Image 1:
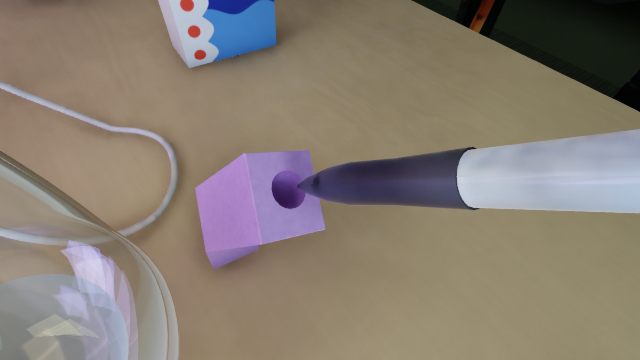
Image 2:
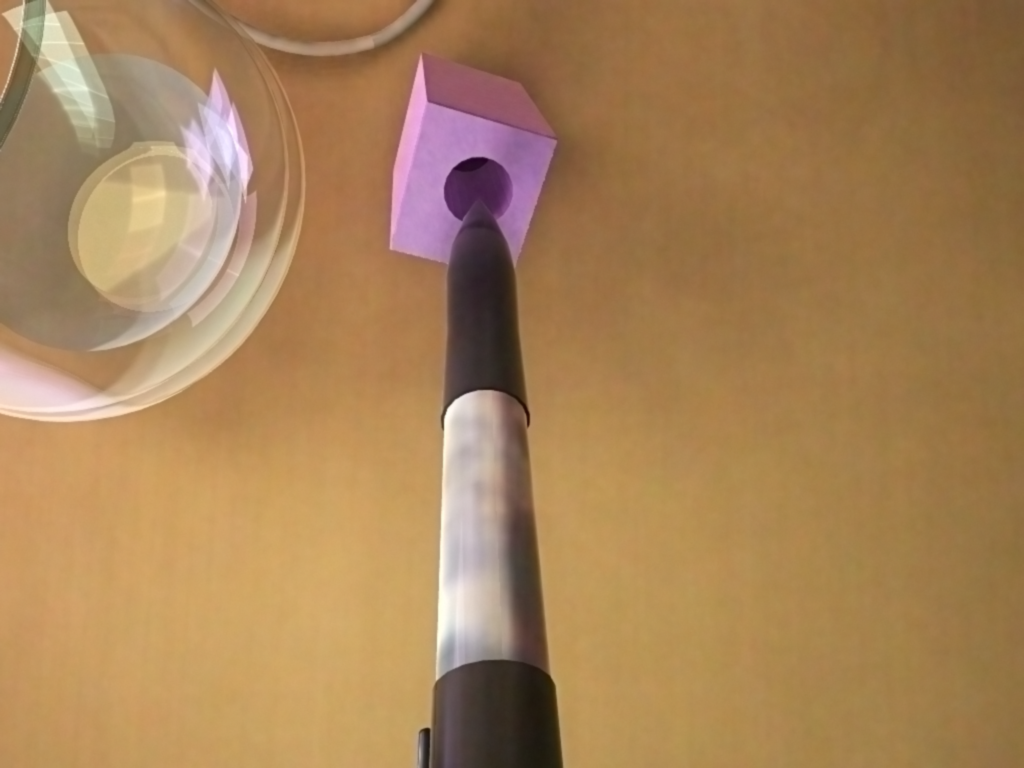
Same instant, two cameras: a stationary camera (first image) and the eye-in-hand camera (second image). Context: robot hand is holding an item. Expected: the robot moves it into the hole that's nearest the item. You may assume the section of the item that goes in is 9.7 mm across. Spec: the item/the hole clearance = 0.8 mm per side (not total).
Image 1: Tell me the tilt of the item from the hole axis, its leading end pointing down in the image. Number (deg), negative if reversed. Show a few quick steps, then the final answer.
Leading end at [299, 186]
50 mm back along its center line: [470, 178]
If it were straight, that would be at [463, 123]
The difference has a component of 53.2 px down in the image
At about 6.37 px/mm, that's 53.2 / 6.37 = 8.4 mm
Its back end leans asin(8.4 / 50) = 10° that way, so its leading end points up in the image
=> -10
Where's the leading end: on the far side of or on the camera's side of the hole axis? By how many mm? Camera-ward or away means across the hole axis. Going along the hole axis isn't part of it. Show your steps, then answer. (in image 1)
Image 1: leading end at [299, 186], hole at [289, 189]
Image 2: leading end at [478, 204], hole at [478, 191]
Let g be the gap along the axis, d the offset away from image 1's camera, and s the offset downward in image 1
s ≈ 0.2 mm
In image 1 it looks 2.9 mm out along the axis: 0.53 g + 0.85 d = 2.9
In image 2 it looks -0.5 mm across the axis (right is positive): 0.94 d - 0.33 s = -0.5
Solving: g = 6.2 mm, d = -0.5 mm
=> camera's side, 0.5 mm
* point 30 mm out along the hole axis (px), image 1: [356, 163]
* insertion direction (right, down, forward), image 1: [-0.57, 0.21, 0.79]
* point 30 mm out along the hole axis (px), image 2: [496, 259]
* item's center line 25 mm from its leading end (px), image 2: [481, 291]
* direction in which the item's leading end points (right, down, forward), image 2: [-0.05, -0.64, 0.76]
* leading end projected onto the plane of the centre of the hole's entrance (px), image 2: [475, 192]
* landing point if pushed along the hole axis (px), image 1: [288, 190]
